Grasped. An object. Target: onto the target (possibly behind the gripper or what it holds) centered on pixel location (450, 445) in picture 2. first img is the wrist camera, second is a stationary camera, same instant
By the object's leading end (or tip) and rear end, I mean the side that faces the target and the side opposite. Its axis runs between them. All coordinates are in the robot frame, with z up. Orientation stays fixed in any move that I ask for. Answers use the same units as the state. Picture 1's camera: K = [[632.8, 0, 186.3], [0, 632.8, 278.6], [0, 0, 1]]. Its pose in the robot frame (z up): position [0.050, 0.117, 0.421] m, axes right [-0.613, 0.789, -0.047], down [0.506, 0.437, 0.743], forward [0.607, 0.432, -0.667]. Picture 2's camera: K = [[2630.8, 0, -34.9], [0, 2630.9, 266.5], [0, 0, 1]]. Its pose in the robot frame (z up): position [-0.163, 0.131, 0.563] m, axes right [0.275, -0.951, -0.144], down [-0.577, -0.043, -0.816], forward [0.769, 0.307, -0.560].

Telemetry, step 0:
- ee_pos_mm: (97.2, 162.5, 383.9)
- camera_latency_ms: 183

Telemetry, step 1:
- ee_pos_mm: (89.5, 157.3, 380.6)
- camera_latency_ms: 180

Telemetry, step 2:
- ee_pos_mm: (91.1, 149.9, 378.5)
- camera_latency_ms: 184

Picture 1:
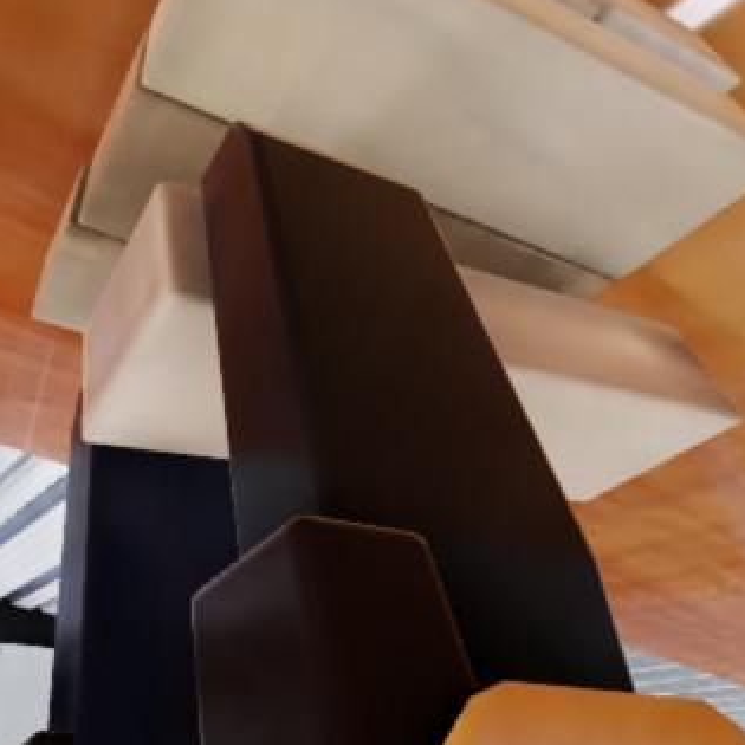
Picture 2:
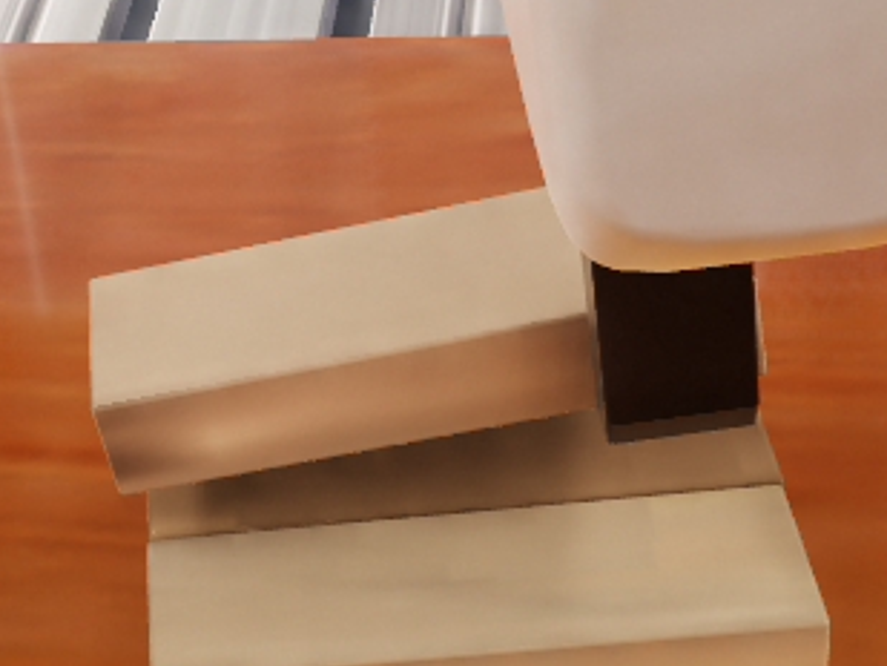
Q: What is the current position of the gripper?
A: (91.1, 149.9, 378.5)

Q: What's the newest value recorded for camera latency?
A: 184 ms
